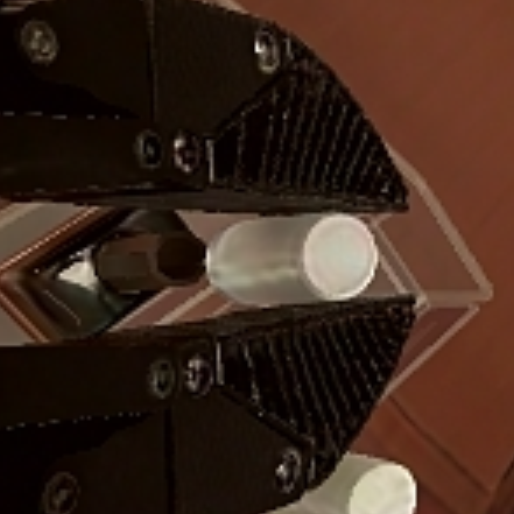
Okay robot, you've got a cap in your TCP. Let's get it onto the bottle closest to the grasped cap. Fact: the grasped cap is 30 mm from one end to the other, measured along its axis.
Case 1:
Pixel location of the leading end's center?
(247, 262)

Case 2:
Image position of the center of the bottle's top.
(179, 258)

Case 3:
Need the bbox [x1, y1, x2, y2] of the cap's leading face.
[205, 221, 287, 304]

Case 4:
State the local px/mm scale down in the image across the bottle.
4.9

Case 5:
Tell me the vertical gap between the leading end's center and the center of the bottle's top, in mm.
22.8

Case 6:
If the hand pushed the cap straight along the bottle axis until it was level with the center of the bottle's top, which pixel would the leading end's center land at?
(197, 267)

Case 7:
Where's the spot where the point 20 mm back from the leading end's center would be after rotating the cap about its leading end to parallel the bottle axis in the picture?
(298, 258)

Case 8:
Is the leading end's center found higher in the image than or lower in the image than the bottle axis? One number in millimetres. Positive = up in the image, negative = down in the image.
-2.1

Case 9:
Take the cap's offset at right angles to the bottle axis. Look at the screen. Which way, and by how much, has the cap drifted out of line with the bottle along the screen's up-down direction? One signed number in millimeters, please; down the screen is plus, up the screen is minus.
+2.1 mm

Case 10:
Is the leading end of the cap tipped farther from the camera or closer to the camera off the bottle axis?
Closer

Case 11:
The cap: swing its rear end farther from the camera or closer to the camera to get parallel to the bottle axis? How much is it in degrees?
5° closer

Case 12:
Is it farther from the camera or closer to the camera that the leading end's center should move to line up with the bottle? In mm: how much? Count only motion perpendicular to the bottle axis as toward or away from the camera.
3.4 mm closer

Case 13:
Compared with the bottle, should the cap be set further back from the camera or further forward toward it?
Further forward
